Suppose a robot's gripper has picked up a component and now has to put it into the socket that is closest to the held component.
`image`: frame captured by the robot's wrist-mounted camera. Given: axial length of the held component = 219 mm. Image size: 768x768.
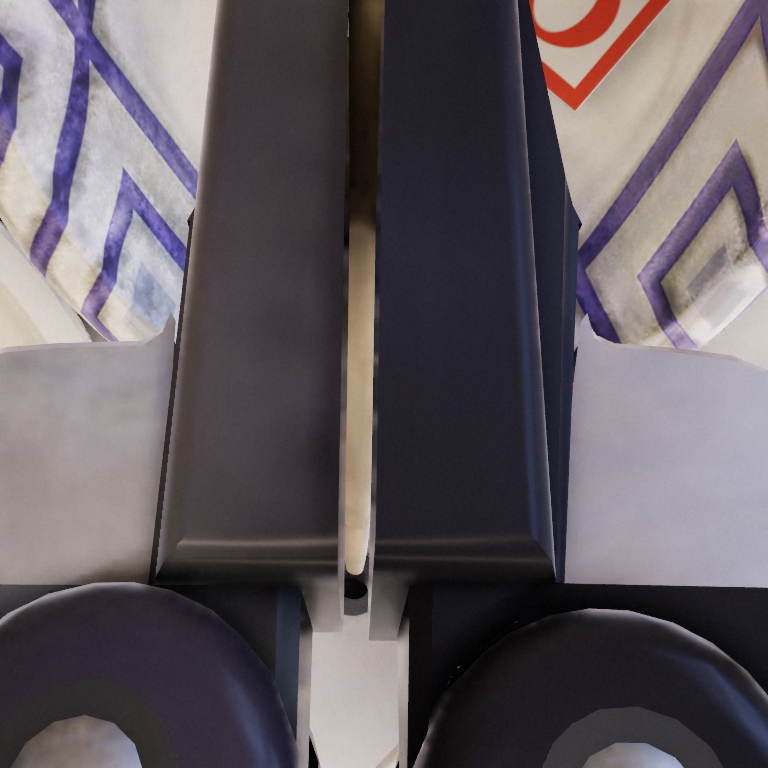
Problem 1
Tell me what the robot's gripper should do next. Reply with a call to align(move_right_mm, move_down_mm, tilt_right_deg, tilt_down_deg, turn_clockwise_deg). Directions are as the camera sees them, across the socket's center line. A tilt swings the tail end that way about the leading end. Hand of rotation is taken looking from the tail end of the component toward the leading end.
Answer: align(-0.4, 2.4, 0, -1, 0)
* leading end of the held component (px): (354, 568)
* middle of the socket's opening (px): (352, 583)
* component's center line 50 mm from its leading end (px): (356, 520)
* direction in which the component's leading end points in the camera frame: [-0.04, 0.37, 0.93]
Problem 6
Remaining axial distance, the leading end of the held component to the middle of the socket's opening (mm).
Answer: Can't tell exactly from nearly end-on: about 0 to 15 mm. A look from the side would settle it.
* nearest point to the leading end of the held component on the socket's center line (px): (352, 578)
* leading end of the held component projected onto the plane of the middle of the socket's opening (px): (354, 573)
